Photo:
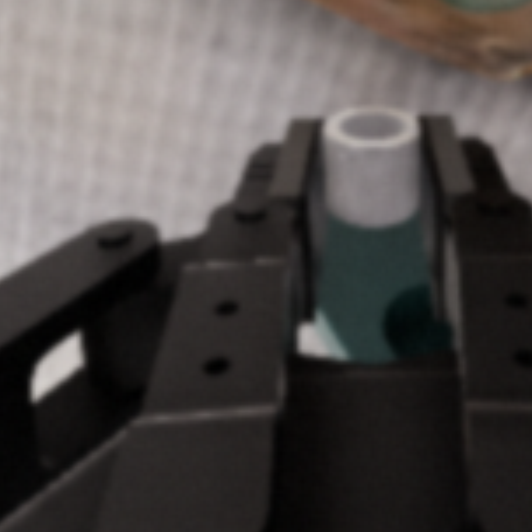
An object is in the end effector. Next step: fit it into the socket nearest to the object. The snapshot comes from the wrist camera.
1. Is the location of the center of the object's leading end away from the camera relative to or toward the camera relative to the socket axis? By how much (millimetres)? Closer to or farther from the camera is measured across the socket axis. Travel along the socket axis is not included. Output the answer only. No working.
away, 4.8 mm
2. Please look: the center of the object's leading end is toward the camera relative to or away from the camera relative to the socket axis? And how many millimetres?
away, 4.8 mm
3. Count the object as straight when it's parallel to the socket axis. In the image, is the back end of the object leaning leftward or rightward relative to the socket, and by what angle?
Rightward, 8°
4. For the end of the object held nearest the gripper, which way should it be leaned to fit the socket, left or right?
left
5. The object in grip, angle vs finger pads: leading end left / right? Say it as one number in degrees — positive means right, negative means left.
-2
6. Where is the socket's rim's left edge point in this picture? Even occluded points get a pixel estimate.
[382, 329]
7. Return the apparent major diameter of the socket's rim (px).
94 px
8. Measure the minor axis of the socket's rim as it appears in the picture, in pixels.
81 px
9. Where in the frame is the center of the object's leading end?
[372, 203]
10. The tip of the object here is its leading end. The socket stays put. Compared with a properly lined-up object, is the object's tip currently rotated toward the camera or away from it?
The tip is rotated 14° toward the camera.
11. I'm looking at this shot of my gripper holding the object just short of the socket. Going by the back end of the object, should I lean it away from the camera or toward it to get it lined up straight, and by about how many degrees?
Toward the camera, 14°
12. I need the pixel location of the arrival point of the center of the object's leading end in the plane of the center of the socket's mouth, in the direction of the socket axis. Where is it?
[389, 309]
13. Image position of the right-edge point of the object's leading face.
[419, 202]
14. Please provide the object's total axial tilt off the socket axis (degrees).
16 deg
